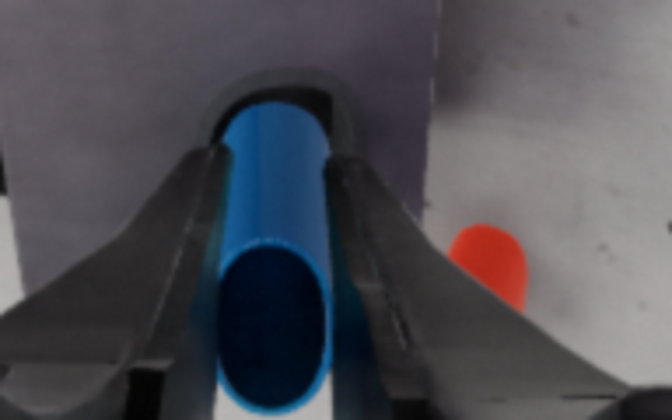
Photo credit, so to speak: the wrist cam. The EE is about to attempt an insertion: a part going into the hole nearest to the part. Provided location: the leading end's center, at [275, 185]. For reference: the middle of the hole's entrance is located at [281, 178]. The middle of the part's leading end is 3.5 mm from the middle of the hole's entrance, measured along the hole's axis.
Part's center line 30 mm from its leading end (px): [270, 326]
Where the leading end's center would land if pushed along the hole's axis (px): [271, 169]

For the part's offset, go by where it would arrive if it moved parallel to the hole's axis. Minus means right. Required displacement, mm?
-1.1 mm

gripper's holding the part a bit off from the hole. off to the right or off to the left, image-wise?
to the left

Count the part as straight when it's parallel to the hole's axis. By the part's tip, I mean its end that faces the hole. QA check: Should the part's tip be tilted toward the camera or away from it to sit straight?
The tip should be tilted 9° toward the camera.

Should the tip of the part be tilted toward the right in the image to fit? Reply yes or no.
no

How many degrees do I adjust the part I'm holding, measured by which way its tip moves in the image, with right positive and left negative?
-9°

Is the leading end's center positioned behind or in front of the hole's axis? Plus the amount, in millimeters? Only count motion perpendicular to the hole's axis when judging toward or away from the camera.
In front, 2.0 mm

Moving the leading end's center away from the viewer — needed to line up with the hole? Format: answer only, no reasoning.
Yes
